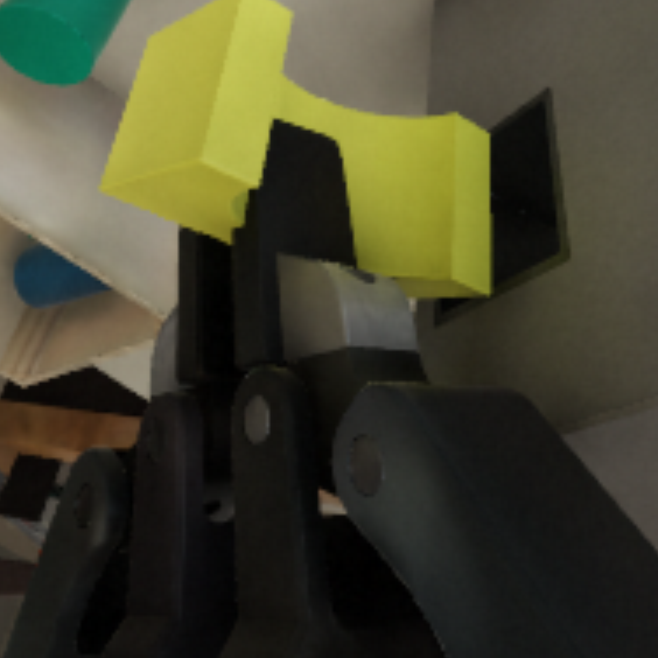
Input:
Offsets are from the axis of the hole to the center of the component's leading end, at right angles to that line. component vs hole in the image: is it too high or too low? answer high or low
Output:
low
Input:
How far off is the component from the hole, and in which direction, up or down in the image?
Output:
8.1 mm down
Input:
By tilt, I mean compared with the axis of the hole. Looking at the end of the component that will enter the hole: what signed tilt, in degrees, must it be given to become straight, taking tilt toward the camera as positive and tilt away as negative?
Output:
18°
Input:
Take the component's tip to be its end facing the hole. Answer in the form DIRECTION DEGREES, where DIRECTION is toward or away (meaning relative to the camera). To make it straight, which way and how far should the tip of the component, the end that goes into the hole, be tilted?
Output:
toward 18
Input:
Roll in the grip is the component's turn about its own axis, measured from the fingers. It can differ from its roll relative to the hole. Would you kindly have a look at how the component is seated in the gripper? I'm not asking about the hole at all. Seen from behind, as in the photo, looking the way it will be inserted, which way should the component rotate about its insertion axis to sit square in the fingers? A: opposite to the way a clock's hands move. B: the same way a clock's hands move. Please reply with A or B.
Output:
A
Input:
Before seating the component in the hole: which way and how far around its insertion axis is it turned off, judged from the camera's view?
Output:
clockwise 11°
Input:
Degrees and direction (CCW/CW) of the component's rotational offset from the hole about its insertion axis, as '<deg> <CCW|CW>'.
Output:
11 CW
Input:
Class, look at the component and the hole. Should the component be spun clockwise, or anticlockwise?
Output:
anticlockwise
